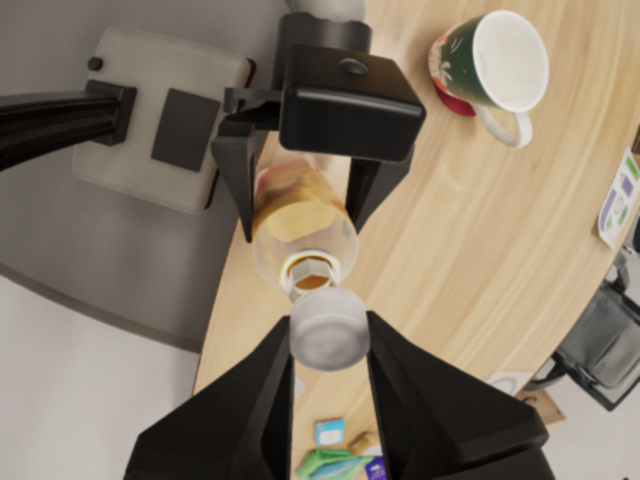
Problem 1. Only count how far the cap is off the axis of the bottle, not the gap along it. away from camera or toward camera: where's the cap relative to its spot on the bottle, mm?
toward camera, 5 mm
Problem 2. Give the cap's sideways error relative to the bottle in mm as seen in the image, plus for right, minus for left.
+3 mm
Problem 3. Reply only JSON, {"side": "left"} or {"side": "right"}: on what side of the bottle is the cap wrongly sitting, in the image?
{"side": "right"}
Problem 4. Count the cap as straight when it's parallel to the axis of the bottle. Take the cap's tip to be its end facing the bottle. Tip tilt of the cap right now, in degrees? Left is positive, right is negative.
-6.6°
